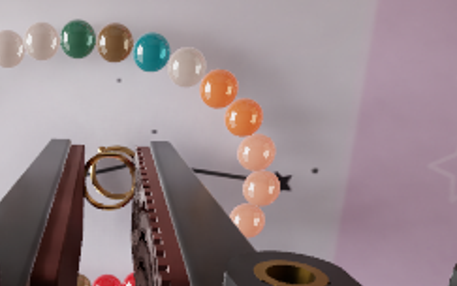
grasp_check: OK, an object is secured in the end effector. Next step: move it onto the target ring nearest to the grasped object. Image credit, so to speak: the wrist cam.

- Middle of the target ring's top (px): x=114, y=172
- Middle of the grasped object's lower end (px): x=110, y=180
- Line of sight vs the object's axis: 3°
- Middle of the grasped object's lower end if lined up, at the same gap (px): x=109, y=180
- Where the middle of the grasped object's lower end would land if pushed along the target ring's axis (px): x=115, y=172
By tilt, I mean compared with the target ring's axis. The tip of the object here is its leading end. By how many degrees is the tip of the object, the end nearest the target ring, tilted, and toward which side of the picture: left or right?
10° to the left
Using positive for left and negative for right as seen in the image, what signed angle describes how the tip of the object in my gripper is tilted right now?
10°
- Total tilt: 16°
